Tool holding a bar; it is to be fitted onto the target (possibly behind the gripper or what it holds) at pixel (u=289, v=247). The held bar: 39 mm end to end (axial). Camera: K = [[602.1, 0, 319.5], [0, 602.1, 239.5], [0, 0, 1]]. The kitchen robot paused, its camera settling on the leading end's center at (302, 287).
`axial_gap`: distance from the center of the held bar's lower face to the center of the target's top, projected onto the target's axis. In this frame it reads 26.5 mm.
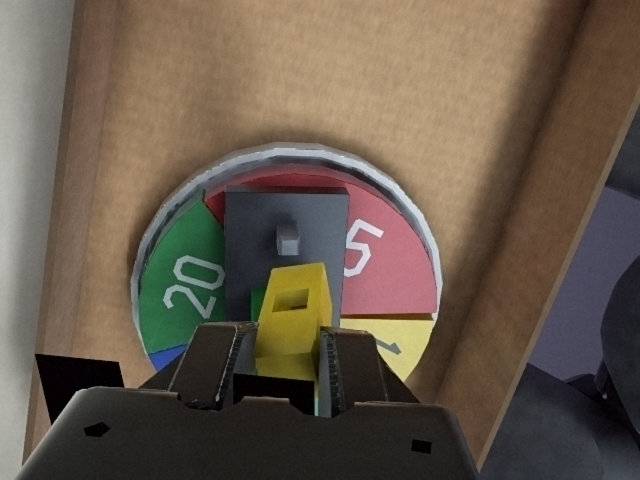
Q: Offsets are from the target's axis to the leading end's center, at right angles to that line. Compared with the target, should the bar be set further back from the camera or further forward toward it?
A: Further forward
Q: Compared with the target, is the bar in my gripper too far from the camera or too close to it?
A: It's too far from the camera.
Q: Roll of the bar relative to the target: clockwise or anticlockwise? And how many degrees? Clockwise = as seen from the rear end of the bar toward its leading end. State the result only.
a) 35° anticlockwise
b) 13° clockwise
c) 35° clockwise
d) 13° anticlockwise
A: d
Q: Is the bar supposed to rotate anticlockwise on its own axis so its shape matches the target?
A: No
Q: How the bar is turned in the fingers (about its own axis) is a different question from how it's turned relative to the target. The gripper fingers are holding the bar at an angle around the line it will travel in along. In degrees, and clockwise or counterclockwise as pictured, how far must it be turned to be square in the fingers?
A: 13 degrees, clockwise
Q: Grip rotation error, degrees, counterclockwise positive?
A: +13°
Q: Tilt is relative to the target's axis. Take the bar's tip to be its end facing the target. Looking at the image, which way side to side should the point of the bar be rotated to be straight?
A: Left
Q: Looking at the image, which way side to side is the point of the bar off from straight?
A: Right
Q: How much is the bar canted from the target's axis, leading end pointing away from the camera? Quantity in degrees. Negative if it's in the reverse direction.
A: -1
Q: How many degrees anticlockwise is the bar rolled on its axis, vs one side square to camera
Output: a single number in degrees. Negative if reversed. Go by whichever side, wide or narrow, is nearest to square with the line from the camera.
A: 18
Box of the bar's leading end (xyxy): [271, 261, 332, 313]
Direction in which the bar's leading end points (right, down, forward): [0.05, -0.42, 0.91]
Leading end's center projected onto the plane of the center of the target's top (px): (294, 250)
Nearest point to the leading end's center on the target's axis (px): (296, 285)
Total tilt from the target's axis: 10°
